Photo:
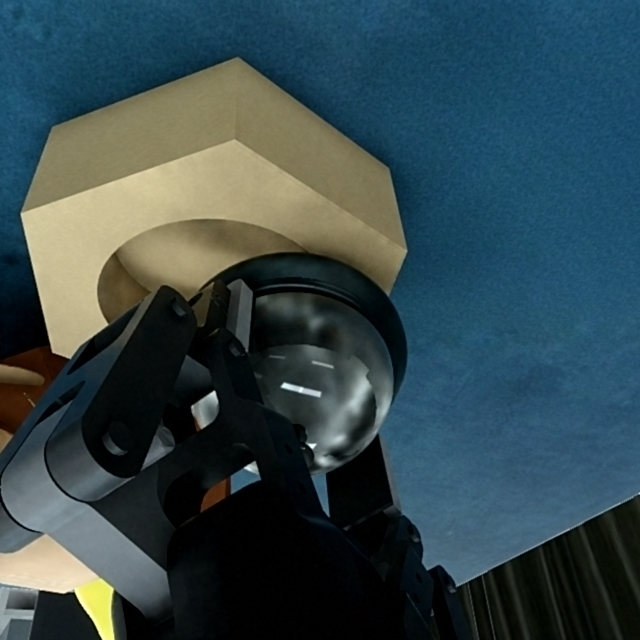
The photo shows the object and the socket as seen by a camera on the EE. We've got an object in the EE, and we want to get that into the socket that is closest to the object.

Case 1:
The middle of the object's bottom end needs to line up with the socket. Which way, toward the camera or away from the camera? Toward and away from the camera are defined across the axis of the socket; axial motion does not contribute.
Toward
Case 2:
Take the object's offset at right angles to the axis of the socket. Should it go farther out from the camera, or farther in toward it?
Farther in toward the camera, 5 mm.
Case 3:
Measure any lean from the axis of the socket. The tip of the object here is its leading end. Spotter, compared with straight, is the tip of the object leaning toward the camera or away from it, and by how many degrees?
Away from the camera, 22°
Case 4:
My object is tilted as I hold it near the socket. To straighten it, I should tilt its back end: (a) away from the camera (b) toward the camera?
a
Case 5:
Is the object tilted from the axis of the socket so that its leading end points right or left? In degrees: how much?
Right, 1°
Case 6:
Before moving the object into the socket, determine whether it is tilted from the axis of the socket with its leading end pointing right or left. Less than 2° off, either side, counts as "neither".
neither
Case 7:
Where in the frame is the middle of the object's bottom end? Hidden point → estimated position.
(290, 359)
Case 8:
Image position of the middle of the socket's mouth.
(218, 306)
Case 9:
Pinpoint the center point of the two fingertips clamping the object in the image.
(293, 380)
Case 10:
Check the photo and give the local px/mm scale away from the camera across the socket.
1.8
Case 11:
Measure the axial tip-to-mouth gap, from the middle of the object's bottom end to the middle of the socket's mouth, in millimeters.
20 mm
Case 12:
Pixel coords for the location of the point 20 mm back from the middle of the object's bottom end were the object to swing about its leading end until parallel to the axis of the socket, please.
(292, 408)
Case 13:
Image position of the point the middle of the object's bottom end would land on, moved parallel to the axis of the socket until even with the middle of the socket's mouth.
(288, 315)
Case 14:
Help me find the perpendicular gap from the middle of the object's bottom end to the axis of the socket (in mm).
26 mm
